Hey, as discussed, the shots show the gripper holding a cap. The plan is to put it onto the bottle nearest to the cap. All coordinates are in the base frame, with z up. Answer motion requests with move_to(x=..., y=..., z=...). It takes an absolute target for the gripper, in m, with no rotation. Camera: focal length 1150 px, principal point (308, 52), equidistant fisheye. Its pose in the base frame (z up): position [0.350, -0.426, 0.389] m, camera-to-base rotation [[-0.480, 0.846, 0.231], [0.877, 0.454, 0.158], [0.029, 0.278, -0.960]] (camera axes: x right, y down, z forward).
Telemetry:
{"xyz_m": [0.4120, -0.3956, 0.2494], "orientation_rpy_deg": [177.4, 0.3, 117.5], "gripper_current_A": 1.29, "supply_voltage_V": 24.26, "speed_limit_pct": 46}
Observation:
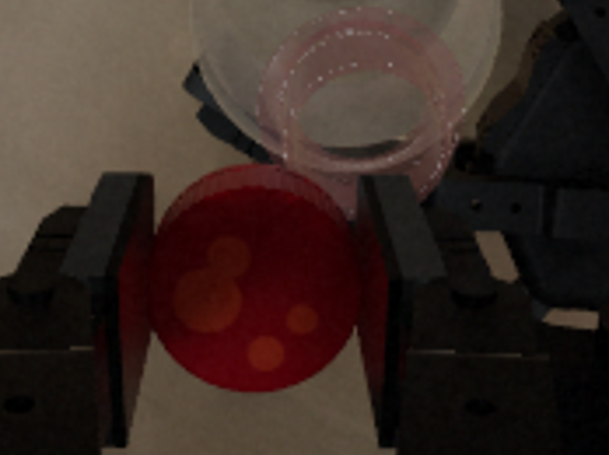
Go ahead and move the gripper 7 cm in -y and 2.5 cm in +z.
move_to(x=0.4120, y=-0.4656, z=0.2744)
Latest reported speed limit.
46%
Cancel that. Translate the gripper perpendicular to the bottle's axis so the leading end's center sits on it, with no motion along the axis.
move_to(x=0.3903, y=-0.3886, z=0.2494)
